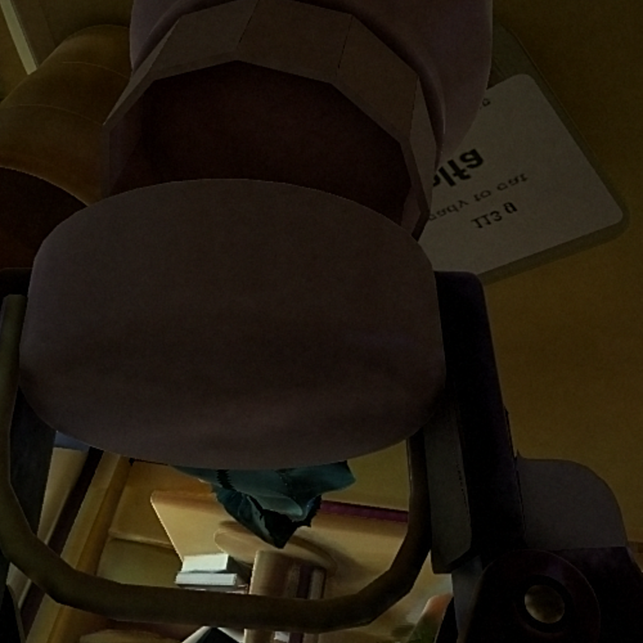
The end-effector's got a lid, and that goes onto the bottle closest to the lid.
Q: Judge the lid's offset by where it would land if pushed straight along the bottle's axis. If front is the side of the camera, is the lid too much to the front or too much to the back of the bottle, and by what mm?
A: Too much to the back, 6.6 mm.

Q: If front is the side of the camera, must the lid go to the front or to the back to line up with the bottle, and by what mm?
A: To the front, 6.6 mm.

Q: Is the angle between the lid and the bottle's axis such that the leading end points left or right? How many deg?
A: 14° left

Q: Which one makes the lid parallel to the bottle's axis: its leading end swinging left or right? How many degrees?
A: 14° right

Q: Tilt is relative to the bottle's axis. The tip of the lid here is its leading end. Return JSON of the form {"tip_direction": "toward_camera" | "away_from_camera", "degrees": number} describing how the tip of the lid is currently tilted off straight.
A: {"tip_direction": "toward_camera", "degrees": 11}

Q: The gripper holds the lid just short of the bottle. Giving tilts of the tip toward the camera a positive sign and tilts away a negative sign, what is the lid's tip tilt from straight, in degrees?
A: +11°
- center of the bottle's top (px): (256, 203)
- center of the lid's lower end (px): (233, 294)
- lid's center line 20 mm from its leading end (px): (229, 421)
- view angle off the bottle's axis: 42°
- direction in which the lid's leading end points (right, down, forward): [0.03, -0.86, 0.51]
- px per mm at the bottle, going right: 6.3
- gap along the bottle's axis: 13.7 mm
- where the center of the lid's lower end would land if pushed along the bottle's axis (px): (252, 233)
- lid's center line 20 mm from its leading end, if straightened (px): (197, 402)
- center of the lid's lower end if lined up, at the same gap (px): (235, 263)
